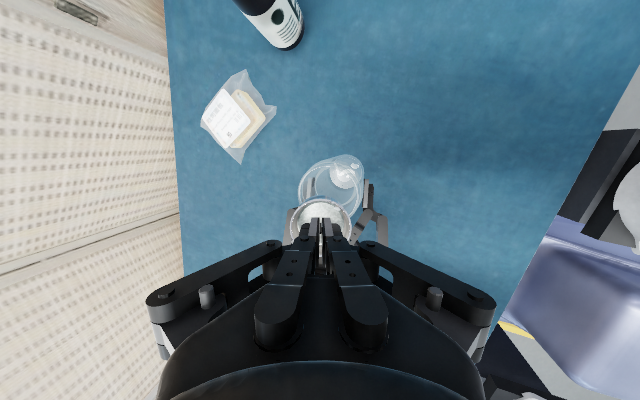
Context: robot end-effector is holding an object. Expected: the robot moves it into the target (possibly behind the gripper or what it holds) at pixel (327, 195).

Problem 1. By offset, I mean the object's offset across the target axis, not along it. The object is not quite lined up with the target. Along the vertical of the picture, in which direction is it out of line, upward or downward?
Downward
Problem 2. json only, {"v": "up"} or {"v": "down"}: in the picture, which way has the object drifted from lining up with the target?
{"v": "down"}
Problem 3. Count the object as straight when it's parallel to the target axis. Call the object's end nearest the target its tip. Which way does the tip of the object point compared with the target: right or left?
Left
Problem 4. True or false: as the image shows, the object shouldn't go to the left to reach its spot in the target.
True
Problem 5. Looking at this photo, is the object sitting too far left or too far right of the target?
It's sitting too far left.
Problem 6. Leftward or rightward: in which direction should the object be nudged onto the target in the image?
Rightward
